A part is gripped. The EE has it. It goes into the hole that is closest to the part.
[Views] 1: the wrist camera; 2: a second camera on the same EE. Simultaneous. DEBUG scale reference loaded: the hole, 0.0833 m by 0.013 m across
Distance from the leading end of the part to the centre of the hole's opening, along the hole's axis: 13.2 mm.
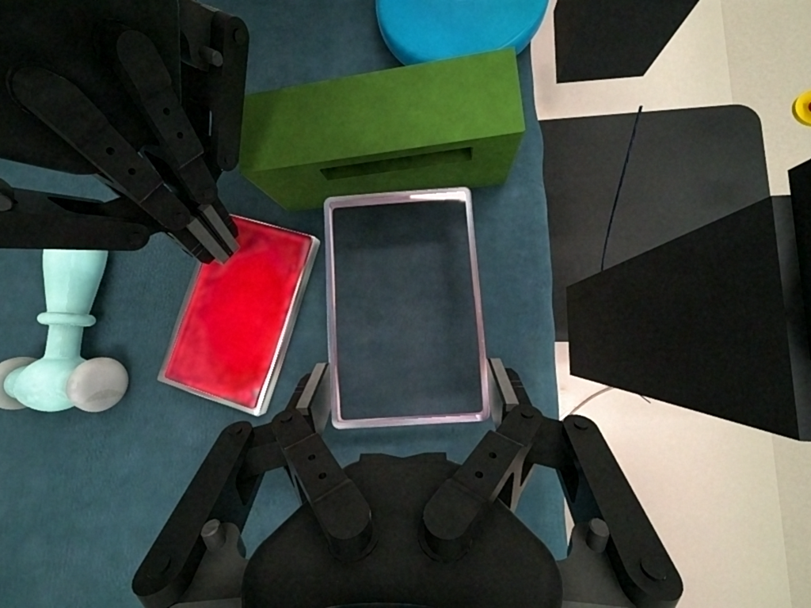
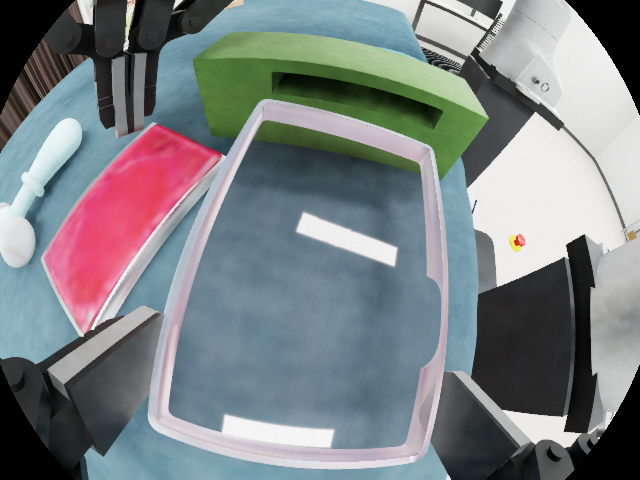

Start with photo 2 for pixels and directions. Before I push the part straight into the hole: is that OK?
Not yet. Roll the part 4° anticlockwise, as seen from its rear end. Move the part 3 mm to the right and 9 mm toward the viewer. Then push it straight in.
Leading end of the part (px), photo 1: (396, 195)
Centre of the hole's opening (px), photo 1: (395, 164)
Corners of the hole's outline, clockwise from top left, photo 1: (318, 169), (473, 146), (471, 160), (327, 180)
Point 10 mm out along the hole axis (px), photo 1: (397, 181)
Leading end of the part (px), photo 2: (348, 126)
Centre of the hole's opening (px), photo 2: (358, 96)
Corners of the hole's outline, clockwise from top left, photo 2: (271, 71), (444, 110), (433, 129), (271, 93)
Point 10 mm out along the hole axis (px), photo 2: (358, 106)
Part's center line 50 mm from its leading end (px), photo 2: (334, 219)
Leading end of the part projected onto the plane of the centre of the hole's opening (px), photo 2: (350, 111)
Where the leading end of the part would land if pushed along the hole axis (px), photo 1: (395, 173)
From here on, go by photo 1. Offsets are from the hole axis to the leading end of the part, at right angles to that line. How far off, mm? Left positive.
1 mm
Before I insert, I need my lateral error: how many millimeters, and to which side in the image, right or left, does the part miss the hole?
1 mm, left
